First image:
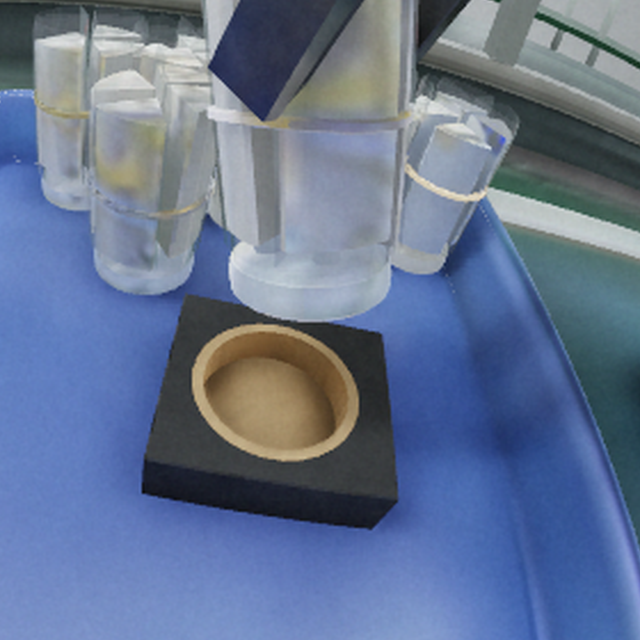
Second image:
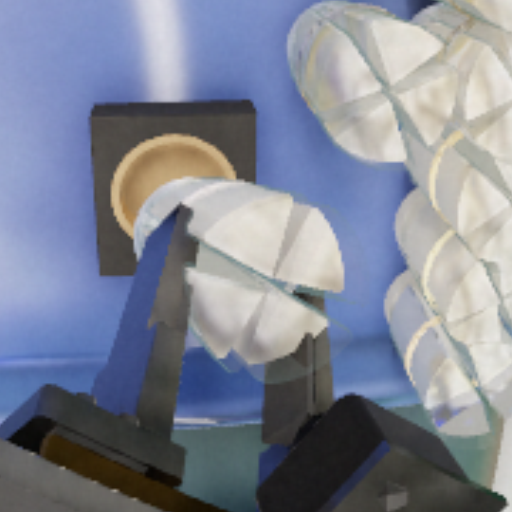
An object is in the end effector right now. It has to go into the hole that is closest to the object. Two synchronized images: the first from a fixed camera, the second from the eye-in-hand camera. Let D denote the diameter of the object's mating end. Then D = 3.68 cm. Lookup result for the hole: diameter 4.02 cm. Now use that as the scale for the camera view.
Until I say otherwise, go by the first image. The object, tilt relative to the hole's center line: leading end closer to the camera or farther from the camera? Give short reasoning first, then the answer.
If it were straight, the object would be seen about 52° from end-on
It's seen about 64° from end-on
Its tail end leans 64 - 52 = 12° farther from the camera, so its leading end points closer to the camera
Answer: Closer
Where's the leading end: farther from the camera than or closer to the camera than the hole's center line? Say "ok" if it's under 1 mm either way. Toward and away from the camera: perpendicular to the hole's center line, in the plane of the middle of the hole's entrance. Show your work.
The first image: leading end at (310, 285), hole at (277, 386)
The second image: leading end at (188, 233), hole at (174, 195)
Let g be the gap along the axis, d the offset away from the first image's camera, and s the offset to the right in the first image
s ≈ -0.9 mm
In the first image it looks 24.2 mm out along the axis: 0.65 g + 0.76 d = 24.2
In the second image it looks 3.7 mm across the axis (right is positive): 0.97 d - 0.25 s = 3.7
Solving: g = 33.0 mm, d = 3.6 mm
Answer: Farther
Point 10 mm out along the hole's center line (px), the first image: (286, 362)
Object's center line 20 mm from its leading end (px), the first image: (310, 202)
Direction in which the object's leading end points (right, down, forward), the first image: [0.04, 0.87, 0.49]
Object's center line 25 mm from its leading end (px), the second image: (213, 248)
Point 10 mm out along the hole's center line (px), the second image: (175, 206)
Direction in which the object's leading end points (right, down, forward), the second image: [-0.23, -0.08, 0.97]
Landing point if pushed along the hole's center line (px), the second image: (184, 195)
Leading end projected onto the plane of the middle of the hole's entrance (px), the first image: (277, 375)
